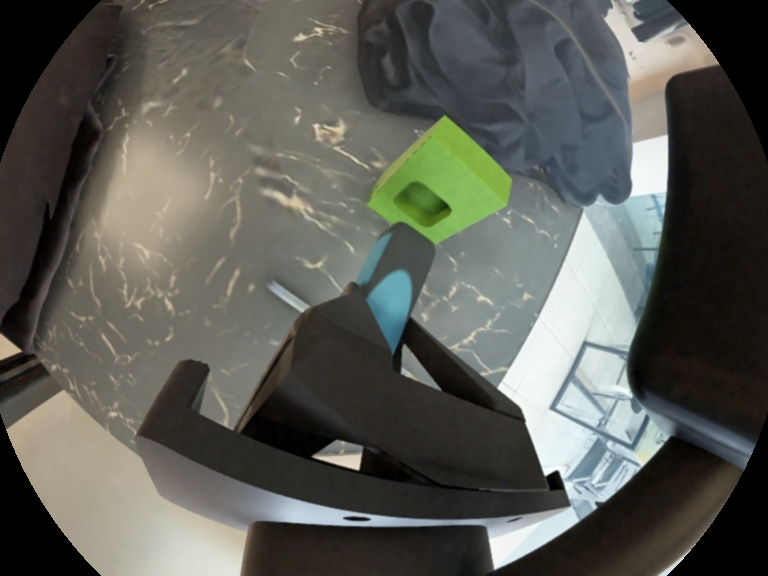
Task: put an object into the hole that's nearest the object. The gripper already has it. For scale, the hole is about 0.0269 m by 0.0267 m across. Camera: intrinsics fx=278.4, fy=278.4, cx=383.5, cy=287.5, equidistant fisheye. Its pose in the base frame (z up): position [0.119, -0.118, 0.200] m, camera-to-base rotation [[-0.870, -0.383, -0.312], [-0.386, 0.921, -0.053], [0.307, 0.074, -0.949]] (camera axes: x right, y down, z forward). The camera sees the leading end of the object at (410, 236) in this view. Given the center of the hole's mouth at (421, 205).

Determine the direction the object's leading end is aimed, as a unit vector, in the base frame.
[-0.11, -0.97, -0.21]

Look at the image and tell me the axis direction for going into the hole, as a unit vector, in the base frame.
[-0.17, -0.93, -0.32]

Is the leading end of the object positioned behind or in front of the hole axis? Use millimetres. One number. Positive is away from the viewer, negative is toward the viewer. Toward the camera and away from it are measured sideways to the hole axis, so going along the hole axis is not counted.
5

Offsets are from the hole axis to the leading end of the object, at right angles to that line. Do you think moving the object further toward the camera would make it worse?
No

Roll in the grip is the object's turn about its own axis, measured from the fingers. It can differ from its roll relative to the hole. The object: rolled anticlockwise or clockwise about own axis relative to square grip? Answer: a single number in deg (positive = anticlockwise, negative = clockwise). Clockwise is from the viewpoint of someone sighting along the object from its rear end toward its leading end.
0

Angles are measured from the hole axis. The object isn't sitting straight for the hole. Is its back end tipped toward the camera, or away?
Away

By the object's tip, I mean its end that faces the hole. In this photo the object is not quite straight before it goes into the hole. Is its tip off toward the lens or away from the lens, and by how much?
Toward the lens, 8°

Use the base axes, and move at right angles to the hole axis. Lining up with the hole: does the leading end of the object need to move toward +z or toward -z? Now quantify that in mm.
+z, 4 mm

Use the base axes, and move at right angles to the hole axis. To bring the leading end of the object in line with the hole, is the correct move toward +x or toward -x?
+x

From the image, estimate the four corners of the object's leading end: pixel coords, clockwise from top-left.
(383, 229), (402, 216), (439, 243), (416, 252)

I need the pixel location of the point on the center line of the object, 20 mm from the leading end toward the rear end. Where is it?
(394, 269)

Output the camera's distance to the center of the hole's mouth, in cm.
15.0 cm

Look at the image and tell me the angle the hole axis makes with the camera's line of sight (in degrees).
47 deg

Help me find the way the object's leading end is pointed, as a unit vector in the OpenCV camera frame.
[0.41, -0.87, 0.29]

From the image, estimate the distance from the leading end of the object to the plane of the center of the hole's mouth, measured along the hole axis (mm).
18 mm

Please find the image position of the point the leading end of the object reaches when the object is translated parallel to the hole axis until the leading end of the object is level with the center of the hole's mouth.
(421, 212)

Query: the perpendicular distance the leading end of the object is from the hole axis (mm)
5 mm
